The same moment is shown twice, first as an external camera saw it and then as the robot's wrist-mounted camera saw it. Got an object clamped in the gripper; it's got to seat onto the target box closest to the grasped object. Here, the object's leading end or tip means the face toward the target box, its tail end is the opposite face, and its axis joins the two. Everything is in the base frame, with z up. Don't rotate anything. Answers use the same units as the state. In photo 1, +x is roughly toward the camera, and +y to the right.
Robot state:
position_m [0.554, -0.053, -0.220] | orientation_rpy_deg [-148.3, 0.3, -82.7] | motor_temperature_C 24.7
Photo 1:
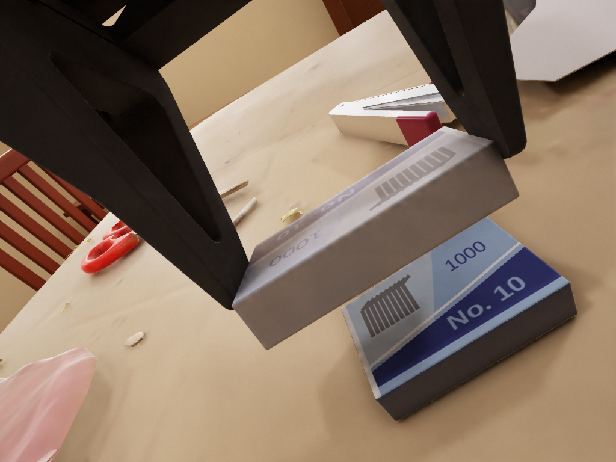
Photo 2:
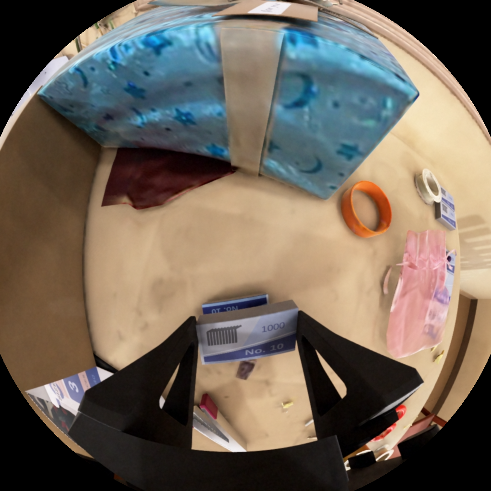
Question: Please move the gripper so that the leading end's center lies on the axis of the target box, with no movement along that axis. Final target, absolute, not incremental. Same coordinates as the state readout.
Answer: [0.553, -0.047, -0.220]

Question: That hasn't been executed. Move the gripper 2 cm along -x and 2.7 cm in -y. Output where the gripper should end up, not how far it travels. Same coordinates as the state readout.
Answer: [0.534, -0.080, -0.220]
